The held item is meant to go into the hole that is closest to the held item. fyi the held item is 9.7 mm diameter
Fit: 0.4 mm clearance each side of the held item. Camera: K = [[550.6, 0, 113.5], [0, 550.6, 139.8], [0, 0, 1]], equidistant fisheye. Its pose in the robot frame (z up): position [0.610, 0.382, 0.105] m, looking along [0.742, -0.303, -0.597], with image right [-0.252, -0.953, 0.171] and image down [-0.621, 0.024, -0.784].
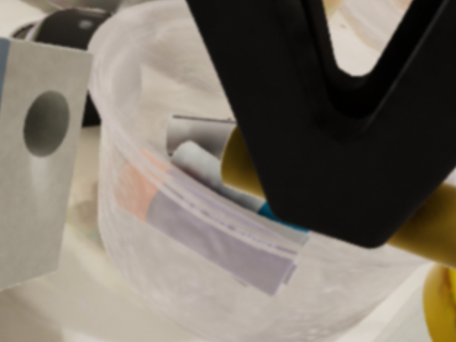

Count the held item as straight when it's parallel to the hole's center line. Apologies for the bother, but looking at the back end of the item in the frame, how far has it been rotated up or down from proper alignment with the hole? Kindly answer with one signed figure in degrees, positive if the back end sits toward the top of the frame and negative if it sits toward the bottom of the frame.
-3°
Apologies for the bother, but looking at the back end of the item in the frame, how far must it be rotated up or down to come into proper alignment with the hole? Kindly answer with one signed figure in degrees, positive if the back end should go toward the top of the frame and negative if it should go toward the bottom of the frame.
+3°
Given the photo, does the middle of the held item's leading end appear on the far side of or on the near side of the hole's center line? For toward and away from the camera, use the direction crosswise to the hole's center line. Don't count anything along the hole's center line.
far side
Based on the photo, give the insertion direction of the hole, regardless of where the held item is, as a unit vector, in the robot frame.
[0.75, 0.61, -0.28]
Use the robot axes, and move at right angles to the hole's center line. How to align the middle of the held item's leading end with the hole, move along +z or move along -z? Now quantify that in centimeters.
-z, 0.02 cm
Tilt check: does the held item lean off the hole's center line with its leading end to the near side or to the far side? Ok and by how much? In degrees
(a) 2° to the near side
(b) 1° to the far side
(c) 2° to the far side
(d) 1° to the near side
a
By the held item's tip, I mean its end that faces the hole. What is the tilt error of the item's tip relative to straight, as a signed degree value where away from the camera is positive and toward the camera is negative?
-2°
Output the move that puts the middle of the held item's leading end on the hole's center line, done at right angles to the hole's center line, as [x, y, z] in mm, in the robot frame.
[-3.9, 4.7, -0.2]
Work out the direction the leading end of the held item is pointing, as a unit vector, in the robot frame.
[0.76, 0.62, -0.21]
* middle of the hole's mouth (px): [47, 124]
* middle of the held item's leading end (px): [233, 150]
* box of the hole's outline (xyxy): [23, 90, 69, 157]
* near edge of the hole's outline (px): [25, 118]
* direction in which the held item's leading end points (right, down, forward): [-0.82, -0.29, 0.50]
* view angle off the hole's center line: 51°
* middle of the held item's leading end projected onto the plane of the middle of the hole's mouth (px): [72, 108]
